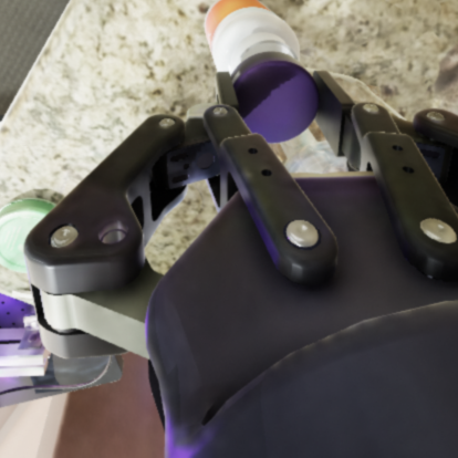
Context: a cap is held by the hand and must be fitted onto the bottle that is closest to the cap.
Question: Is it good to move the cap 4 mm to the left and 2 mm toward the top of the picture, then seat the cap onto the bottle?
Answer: Not yet. That move goes the wrong way. Move the cap 4 mm to the right and 2 mm toward the top of the picture. Then push it straight on.
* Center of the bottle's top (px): (267, 71)
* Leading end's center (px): (268, 90)
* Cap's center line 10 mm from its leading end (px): (273, 100)
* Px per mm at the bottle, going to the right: 1.9
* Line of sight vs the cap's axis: 28°
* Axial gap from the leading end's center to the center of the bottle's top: 19 mm
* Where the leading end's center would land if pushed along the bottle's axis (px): (259, 75)
